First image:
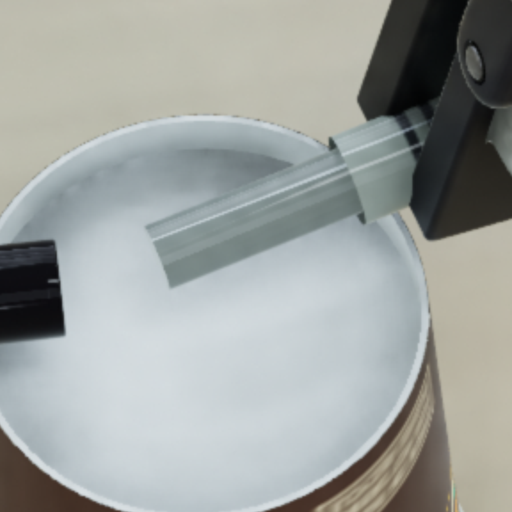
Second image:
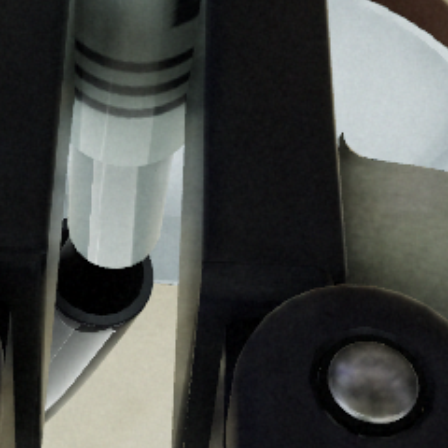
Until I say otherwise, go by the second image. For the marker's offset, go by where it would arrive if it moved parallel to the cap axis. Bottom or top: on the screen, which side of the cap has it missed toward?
bottom

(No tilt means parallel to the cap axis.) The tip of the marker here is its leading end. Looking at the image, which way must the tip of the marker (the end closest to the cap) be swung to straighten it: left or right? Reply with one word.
left

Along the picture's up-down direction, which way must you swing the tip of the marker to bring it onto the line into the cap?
Downward

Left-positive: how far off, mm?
2.0 mm
